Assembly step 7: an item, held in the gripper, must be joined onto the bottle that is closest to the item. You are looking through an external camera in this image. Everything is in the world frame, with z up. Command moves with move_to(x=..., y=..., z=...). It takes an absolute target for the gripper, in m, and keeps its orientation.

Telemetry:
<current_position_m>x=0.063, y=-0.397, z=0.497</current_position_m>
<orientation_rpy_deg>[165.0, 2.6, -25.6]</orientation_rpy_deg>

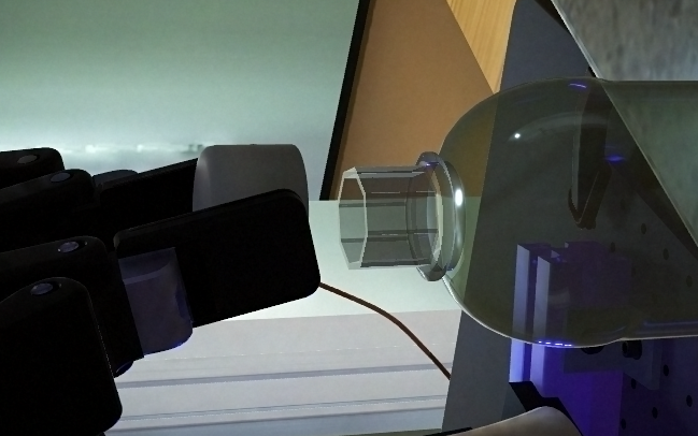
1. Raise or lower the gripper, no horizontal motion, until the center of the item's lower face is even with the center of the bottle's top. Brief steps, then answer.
Now at x=0.063, y=-0.397, z=0.497
Move by x=0.000, y=0.000, z=-0.013
x: 0.063 + 0.000 = 0.063
y: -0.397 + 0.000 = -0.397
z: 0.497 - 0.013 = 0.484
So: move_to(x=0.063, y=-0.397, z=0.484)
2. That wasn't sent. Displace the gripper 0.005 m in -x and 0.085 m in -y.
move_to(x=0.058, y=-0.482, z=0.497)
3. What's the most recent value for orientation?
[165.0, 2.6, -25.6]
